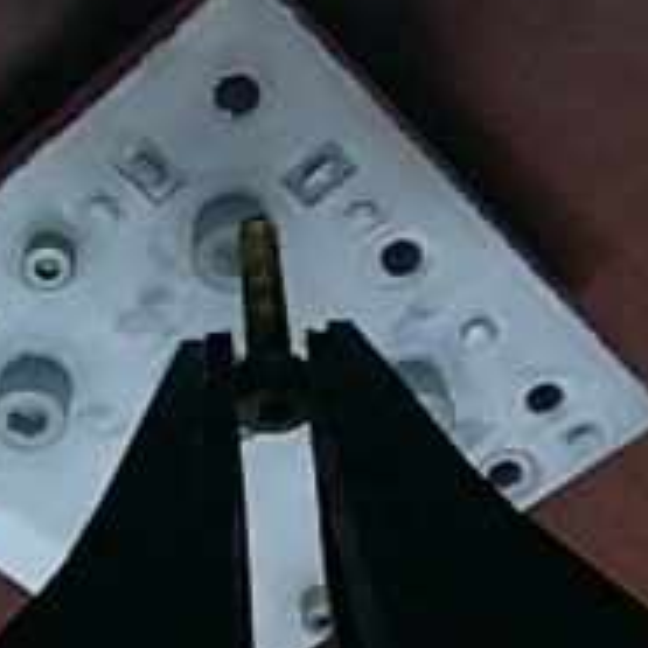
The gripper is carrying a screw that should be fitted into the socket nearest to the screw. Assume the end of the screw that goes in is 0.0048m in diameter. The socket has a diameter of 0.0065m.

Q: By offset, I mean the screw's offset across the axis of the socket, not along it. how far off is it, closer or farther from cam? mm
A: farther, 3.3 mm
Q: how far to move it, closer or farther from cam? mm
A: closer, 3.3 mm
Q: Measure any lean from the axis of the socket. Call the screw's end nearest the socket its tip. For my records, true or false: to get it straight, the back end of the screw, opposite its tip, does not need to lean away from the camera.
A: True
